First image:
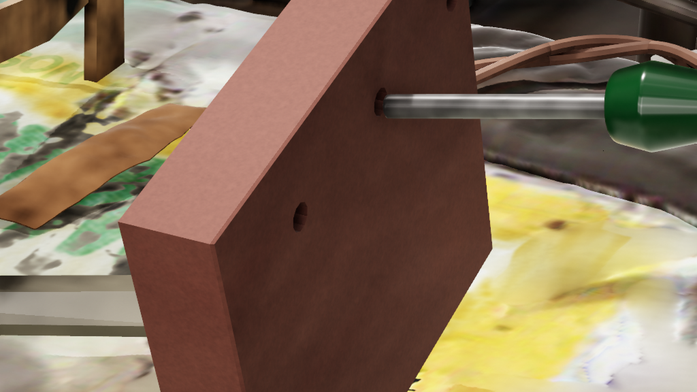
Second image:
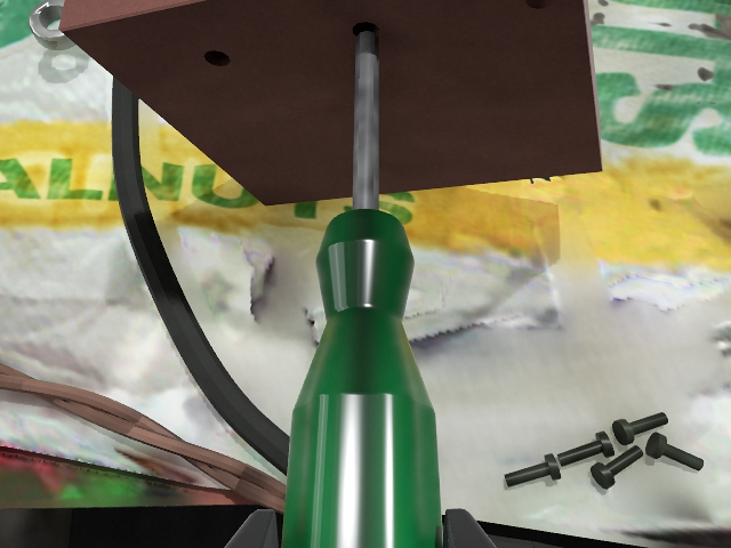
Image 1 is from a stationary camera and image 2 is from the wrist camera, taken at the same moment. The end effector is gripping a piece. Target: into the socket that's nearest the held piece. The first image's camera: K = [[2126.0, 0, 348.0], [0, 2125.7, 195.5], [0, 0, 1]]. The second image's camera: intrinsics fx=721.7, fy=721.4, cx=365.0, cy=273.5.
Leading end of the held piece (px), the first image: (386, 106)
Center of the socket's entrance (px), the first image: (380, 101)
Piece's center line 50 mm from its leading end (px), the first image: (619, 106)
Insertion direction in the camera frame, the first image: [-0.90, -0.20, 0.39]
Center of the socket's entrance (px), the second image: (366, 31)
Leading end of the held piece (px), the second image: (367, 38)
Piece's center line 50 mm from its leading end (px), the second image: (365, 232)
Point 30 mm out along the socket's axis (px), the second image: (358, 154)
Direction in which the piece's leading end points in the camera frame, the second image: [0.01, -0.88, 0.48]
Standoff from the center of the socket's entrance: 1.3 mm
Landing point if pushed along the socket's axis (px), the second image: (367, 33)
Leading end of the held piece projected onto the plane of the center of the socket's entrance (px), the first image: (381, 105)
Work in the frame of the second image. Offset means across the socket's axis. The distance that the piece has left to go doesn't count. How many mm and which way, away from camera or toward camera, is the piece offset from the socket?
0.8 mm away from the camera.
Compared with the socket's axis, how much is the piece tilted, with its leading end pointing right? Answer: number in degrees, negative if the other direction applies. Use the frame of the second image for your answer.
-2.2
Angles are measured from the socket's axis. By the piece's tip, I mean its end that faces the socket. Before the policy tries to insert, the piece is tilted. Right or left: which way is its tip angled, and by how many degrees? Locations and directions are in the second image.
Left, 2.2 degrees
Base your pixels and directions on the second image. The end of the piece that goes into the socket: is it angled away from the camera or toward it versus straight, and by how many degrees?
Away from the camera, 10.6°
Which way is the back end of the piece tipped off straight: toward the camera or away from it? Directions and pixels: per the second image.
The back end is tipped toward the camera.
